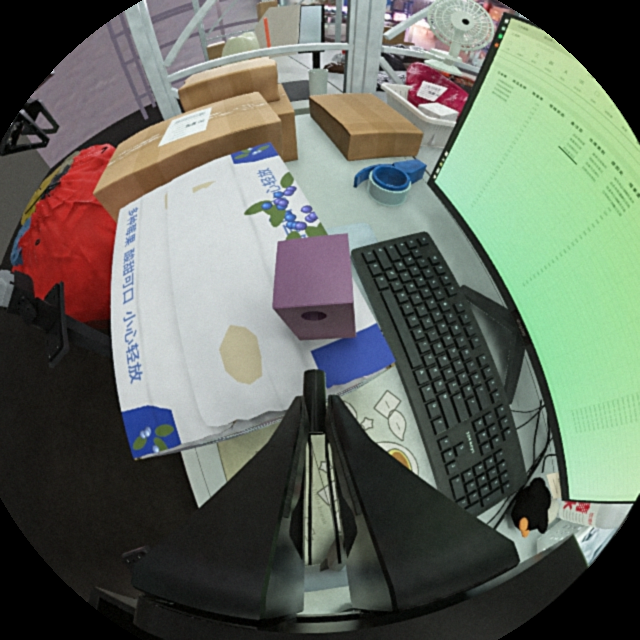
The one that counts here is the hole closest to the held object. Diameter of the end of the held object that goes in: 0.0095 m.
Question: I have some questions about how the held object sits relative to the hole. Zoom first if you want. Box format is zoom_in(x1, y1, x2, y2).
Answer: zoom_in(240, 290, 450, 500)
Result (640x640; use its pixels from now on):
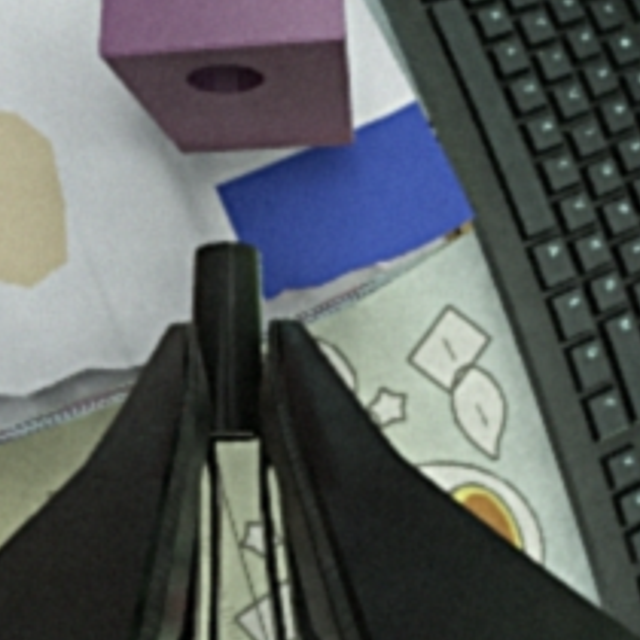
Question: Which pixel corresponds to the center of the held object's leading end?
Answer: (226, 252)
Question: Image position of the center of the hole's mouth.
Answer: (225, 79)
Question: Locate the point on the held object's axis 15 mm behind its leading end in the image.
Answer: (226, 359)
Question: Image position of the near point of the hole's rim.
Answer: (225, 64)
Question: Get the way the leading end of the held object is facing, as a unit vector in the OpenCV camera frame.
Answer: [-0.01, -0.84, 0.54]
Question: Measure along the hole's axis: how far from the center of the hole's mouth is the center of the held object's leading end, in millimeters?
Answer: 23.6 mm
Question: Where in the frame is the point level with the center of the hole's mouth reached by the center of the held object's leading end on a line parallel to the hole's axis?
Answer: (225, 90)
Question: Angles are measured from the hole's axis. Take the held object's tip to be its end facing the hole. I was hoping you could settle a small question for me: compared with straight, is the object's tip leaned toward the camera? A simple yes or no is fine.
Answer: No
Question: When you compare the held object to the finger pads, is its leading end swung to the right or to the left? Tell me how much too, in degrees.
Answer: 2.6° right
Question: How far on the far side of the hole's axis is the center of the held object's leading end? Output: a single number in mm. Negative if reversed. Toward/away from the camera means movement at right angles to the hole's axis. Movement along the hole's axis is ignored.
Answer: 4.2
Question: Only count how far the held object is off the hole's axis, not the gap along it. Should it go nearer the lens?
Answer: Yes
